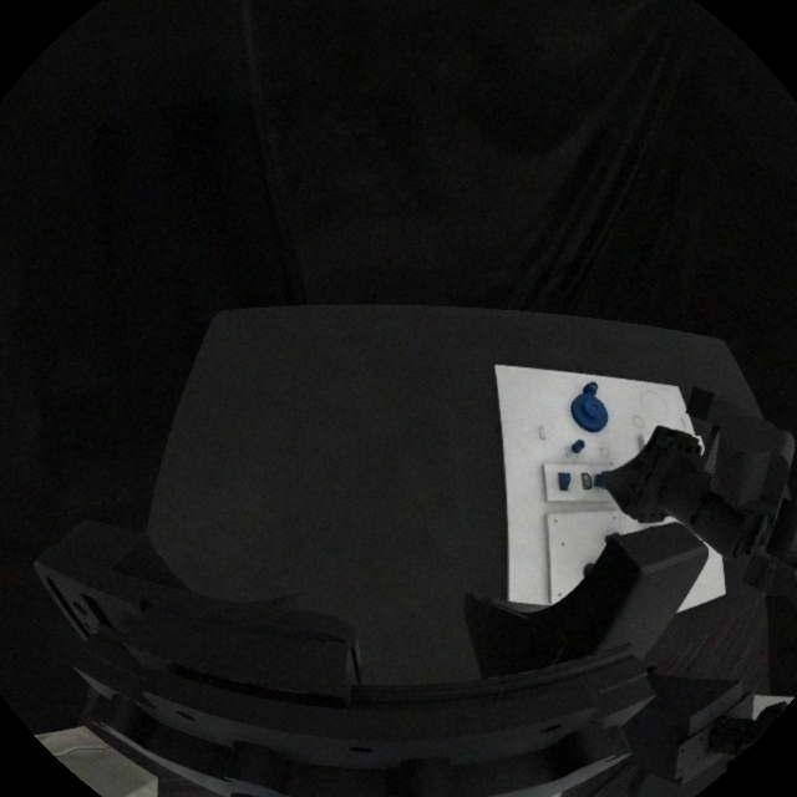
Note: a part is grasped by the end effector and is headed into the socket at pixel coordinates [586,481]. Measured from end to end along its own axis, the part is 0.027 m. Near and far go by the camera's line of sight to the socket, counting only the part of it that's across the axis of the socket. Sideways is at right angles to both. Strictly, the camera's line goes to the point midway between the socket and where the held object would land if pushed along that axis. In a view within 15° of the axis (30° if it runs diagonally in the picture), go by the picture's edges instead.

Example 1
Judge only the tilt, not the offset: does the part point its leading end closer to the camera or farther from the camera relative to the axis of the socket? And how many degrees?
Hard to tell from this view: somewhere between 33° closer and 6° farther. I'd look again from closer, or from another side.
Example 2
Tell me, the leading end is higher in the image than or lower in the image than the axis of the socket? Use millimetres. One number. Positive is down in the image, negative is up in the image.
7.3
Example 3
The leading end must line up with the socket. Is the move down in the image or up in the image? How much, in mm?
7.3 mm up
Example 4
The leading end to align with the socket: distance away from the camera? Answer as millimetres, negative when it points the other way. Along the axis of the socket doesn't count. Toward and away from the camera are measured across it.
-11.3
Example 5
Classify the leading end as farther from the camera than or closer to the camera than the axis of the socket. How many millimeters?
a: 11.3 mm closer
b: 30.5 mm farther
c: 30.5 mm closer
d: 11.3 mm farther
d
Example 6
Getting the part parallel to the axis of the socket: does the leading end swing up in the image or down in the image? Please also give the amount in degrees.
Unclear from this view: somewhere between 10° down and 49° down. A closer look or another angle would help.
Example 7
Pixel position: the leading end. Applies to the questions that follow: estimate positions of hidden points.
(596, 481)
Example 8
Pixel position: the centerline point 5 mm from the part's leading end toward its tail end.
(599, 480)
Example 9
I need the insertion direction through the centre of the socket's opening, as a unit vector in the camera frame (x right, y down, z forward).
[-0.03, 0.54, 0.84]
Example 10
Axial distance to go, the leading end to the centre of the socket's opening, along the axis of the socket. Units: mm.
Can't tell exactly at this size: probably 0 to 36 mm. A closer look would settle it.
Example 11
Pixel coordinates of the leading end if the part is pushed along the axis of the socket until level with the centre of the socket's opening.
(595, 482)
